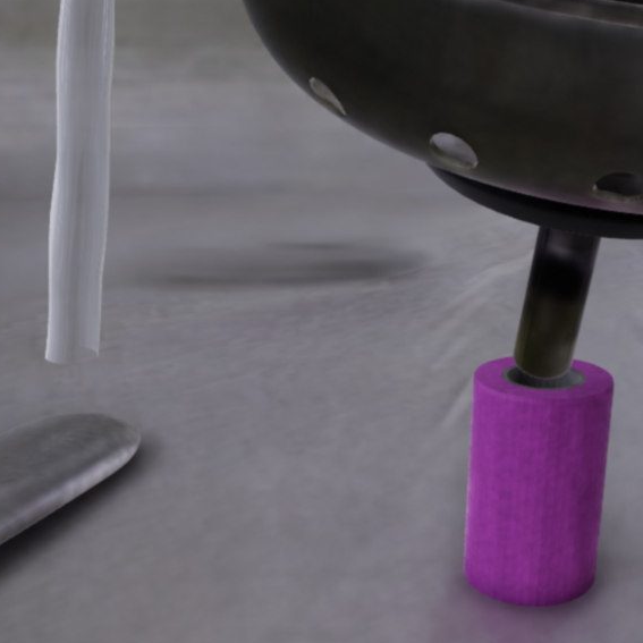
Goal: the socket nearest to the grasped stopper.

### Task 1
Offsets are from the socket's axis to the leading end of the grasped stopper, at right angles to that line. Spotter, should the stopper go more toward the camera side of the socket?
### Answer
No
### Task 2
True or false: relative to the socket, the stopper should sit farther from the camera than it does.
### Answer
True
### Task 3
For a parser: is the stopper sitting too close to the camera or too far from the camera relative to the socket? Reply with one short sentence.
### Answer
It is too close to the camera.
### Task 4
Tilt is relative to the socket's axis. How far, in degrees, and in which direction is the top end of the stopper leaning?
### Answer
7° to the right
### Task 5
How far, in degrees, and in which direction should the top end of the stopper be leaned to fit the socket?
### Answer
7° to the left
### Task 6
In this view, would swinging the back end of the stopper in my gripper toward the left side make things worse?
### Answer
No
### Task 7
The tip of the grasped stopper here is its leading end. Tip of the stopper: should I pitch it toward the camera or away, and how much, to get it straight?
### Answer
Toward, 12°
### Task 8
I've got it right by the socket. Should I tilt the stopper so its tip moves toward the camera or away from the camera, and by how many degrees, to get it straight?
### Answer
Tip toward the camera, 12°
